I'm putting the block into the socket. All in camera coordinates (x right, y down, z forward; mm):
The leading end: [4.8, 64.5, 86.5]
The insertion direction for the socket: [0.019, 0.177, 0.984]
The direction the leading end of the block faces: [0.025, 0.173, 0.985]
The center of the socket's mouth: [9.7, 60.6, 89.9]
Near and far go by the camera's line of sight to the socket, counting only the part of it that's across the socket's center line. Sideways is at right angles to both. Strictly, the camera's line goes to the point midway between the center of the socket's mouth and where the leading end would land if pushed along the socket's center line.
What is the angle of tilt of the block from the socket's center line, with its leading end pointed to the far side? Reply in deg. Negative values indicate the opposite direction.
0

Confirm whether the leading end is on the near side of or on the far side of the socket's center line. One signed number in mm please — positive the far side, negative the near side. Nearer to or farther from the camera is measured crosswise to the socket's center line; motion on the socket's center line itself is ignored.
4

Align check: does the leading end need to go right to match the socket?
yes
